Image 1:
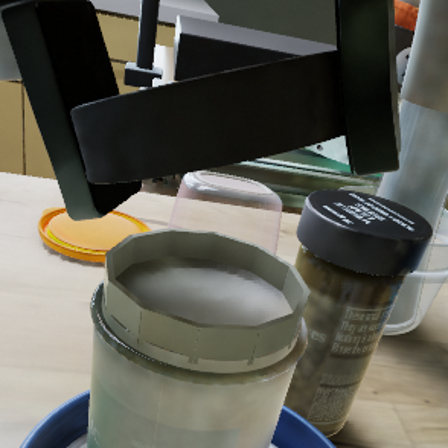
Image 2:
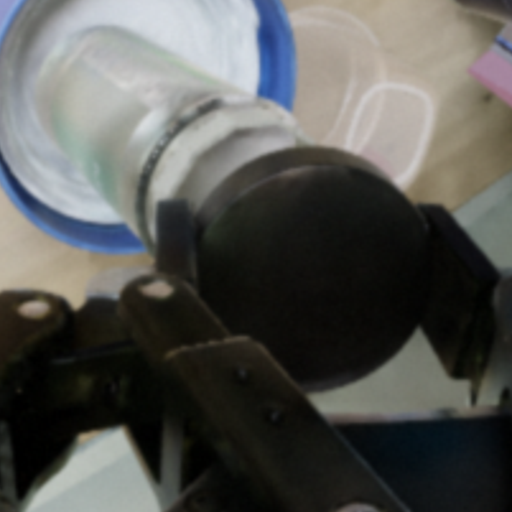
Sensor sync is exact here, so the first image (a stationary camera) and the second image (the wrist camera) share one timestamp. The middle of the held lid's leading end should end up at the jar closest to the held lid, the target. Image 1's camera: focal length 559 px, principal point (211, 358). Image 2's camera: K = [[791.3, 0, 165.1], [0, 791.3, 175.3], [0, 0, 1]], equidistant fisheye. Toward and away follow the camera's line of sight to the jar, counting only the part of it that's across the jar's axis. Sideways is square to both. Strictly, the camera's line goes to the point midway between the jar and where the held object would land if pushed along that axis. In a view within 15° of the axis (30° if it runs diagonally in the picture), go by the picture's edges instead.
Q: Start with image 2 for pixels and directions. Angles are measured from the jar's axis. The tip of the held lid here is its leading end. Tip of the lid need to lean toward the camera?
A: Yes
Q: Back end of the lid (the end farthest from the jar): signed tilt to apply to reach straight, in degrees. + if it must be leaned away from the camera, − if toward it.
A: 21°
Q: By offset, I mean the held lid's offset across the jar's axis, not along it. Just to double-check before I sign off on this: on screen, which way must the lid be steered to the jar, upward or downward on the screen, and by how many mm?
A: Upward, 1.9 mm
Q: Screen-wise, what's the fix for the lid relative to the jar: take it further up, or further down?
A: Take it further up on the screen.
